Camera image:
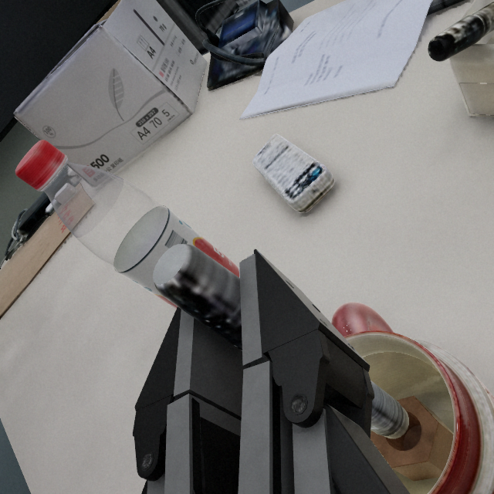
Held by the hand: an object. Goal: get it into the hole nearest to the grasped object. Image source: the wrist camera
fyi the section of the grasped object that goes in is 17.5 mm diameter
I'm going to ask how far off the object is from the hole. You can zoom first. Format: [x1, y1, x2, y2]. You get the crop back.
[350, 374, 470, 494]
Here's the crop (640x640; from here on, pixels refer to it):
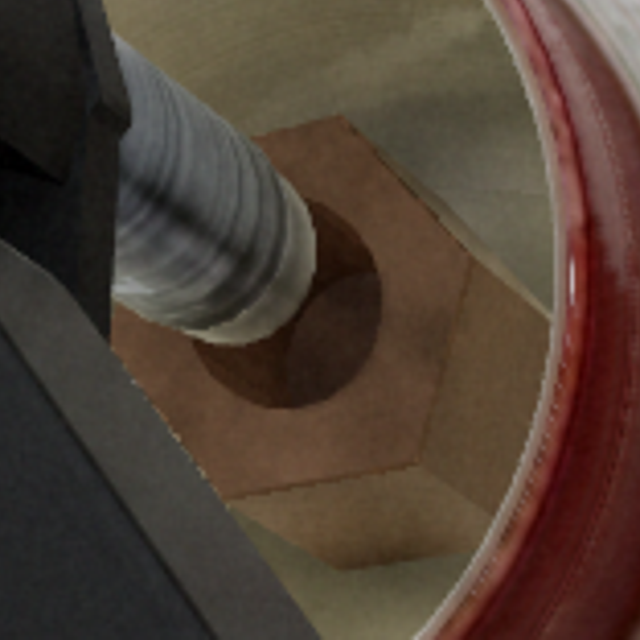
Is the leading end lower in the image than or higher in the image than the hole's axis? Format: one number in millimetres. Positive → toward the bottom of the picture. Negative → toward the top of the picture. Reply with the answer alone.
4.8
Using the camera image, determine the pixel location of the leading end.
[236, 255]
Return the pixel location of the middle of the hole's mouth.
[280, 299]
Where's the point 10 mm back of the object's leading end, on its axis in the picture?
[186, 220]
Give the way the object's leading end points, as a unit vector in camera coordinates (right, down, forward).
[0.62, 0.53, 0.57]
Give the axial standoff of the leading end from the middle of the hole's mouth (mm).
22.9
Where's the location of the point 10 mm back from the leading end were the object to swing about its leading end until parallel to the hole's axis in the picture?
[183, 216]
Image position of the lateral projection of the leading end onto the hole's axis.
[168, 218]
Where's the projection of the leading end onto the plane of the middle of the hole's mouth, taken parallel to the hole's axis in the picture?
[347, 336]
